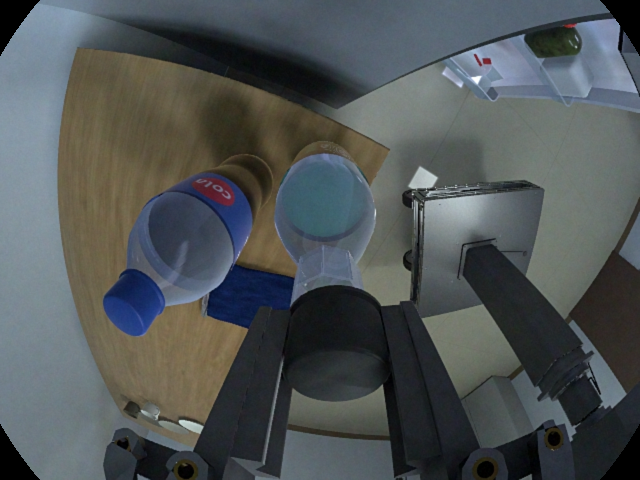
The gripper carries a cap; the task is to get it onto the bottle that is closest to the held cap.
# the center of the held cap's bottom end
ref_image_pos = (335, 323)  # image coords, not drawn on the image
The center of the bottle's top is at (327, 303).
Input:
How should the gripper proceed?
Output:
Shift the cap 3 mm to the left and 2 mm toward the viewer. Then guide it straight on.
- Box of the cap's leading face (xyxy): [286, 285, 384, 352]
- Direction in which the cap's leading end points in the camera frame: [0.02, -0.45, 0.89]
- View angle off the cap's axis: 46°
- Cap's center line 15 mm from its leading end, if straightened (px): (337, 354)
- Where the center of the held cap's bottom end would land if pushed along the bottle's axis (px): (334, 306)
